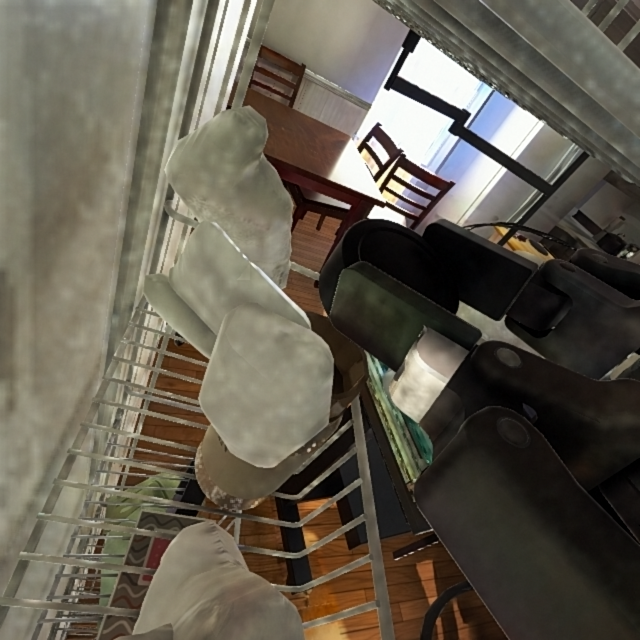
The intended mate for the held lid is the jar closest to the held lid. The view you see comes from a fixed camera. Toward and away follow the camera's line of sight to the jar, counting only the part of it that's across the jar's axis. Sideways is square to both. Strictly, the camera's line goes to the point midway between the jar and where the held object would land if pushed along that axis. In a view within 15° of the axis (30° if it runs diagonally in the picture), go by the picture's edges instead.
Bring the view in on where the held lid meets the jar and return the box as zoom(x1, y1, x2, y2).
zoom(240, 180, 470, 410)
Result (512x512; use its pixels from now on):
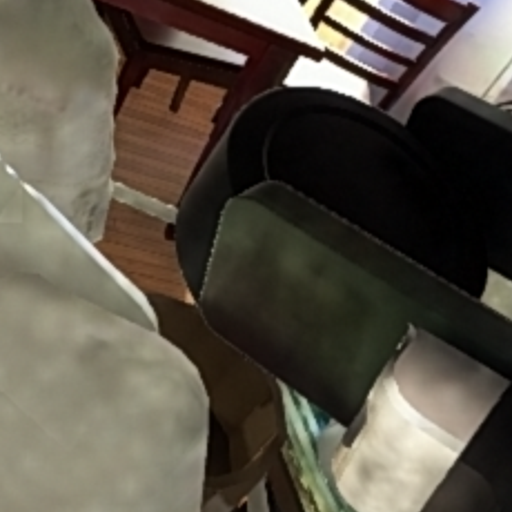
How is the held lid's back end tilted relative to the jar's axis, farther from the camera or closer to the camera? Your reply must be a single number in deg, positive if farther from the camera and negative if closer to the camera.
-11
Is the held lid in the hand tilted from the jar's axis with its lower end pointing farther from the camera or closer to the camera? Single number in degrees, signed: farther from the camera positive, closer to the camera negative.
+11
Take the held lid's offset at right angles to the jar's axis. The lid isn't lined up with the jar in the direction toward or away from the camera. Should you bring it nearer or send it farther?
Nearer
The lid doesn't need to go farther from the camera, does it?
No, it doesn't.
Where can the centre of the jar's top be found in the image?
[184, 381]
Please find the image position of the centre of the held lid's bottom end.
[299, 268]
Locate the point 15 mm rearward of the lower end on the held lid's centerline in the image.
[352, 212]
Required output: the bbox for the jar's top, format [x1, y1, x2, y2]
[72, 292, 288, 486]
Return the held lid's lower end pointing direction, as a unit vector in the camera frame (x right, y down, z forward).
[-0.40, 0.51, 0.76]
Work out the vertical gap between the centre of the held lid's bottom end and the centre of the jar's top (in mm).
20.3 mm
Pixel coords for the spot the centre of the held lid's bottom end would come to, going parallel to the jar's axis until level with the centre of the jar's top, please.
[238, 347]
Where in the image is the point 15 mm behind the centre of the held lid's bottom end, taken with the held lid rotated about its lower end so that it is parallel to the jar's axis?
[352, 200]
